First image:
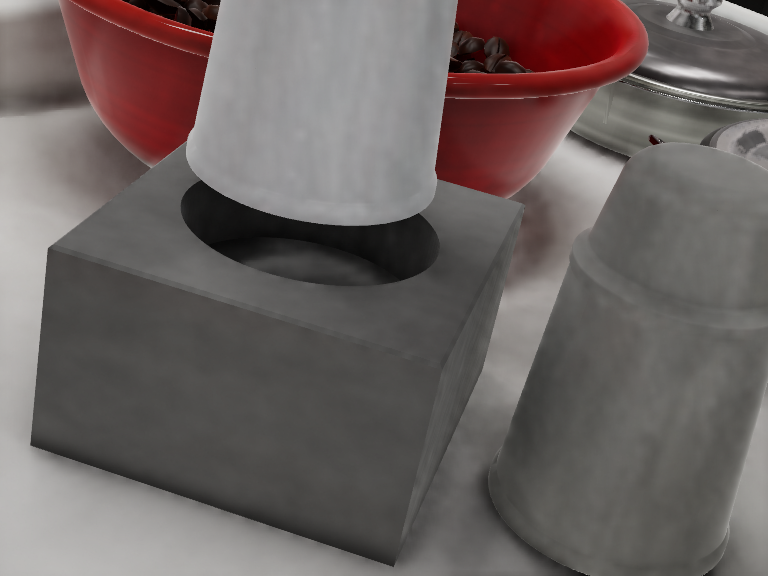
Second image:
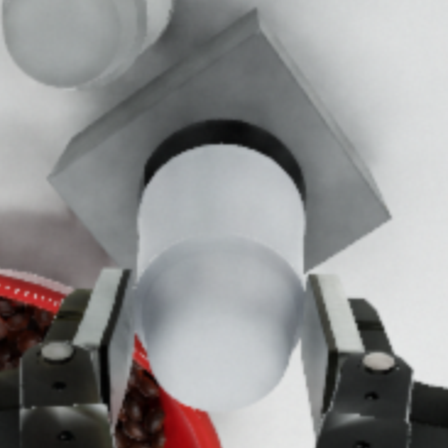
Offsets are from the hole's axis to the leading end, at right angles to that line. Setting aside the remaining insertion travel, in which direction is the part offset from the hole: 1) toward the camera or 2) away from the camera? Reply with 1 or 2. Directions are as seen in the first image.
2
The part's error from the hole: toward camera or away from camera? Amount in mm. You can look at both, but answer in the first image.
Away from camera, 2.3 mm.
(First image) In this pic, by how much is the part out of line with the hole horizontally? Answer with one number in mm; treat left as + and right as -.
+1.8 mm
